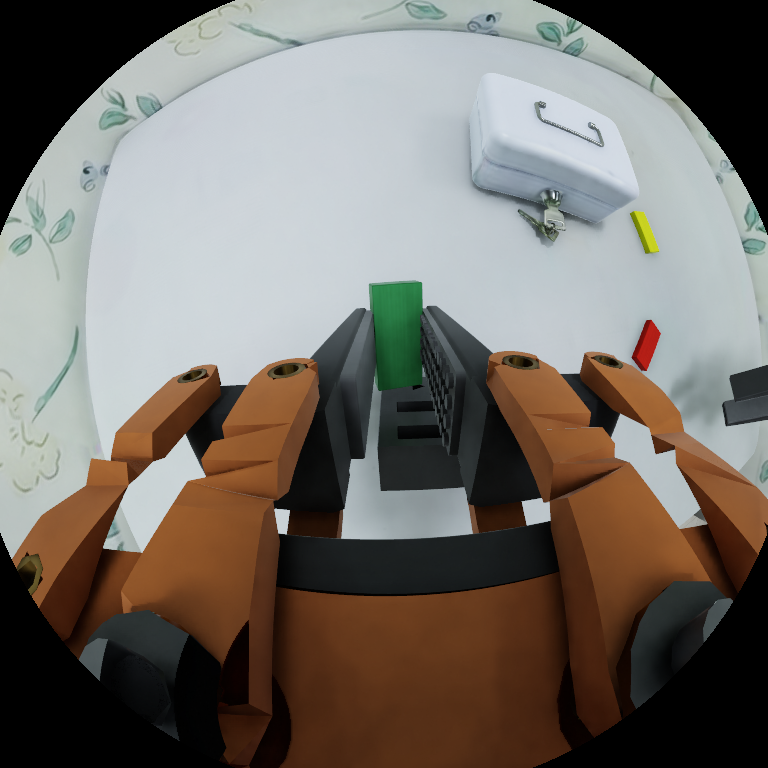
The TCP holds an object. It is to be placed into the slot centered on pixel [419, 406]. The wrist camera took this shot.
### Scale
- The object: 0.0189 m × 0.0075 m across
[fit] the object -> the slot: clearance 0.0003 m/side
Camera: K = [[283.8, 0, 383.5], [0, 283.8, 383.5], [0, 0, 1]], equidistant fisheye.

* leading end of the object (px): (398, 384)
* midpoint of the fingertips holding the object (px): (397, 334)
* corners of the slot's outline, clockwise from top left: (396, 401), (440, 400), (443, 410), (396, 412)
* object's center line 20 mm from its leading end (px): (397, 339)
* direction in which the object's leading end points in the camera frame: [0.05, 0.88, 0.46]
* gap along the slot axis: 8.9 mm
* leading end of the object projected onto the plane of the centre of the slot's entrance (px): (399, 402)

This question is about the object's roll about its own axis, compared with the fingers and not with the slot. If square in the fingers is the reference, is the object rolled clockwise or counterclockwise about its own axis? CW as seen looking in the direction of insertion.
counterclockwise

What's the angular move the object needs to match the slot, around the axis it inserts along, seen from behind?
14.6 degrees clockwise

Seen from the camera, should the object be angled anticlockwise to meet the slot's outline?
No

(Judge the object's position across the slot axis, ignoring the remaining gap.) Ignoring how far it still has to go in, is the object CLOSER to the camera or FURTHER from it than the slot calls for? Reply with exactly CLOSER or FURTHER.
FURTHER

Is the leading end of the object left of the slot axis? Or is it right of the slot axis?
left

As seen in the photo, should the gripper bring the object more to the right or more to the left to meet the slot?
It should bring it more to the right.
